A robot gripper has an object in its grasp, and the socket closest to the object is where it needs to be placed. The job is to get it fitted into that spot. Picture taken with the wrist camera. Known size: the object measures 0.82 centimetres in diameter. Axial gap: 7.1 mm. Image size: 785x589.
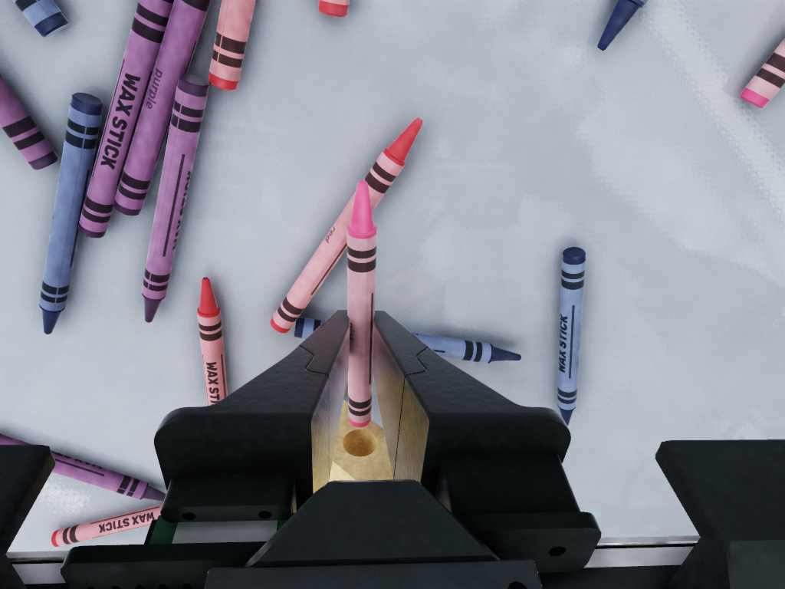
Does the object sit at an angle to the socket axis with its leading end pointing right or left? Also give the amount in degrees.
0 degrees

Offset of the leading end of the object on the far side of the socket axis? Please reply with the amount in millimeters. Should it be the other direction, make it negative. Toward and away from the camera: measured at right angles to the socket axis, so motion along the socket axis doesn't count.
4.6

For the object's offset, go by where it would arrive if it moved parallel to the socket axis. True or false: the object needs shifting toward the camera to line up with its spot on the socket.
True

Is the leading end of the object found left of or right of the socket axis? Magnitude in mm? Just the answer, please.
0.3 mm left

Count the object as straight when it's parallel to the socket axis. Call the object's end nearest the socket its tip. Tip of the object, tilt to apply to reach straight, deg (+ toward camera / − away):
3°

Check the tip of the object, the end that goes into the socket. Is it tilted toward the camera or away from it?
Away from it
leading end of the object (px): (359, 419)
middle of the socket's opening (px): (360, 442)
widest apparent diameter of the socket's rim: 35 px
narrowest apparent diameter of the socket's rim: 27 px
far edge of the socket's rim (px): (360, 429)
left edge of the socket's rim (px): (342, 442)
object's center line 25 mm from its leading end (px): (360, 370)
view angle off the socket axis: 40 degrees
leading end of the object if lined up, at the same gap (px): (360, 429)
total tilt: 3 degrees
